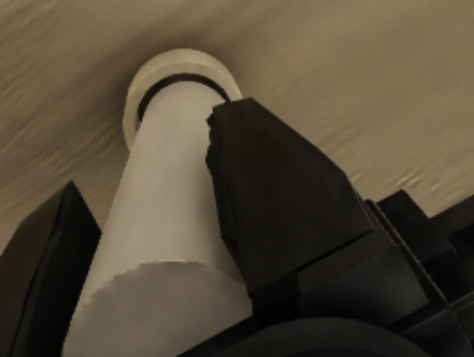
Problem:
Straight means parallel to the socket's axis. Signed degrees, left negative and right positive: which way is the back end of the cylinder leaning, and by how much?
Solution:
-4°
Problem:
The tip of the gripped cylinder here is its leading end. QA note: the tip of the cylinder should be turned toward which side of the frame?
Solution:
Left
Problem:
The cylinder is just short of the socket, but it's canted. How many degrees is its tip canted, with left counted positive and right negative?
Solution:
-4°
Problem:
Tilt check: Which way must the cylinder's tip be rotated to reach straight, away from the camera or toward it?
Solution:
The tip must be rotated 7° toward the camera.
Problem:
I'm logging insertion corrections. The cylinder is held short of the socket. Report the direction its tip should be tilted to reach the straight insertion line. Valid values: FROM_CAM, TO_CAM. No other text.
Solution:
TO_CAM
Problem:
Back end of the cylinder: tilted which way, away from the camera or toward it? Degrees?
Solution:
Toward the camera, 7°
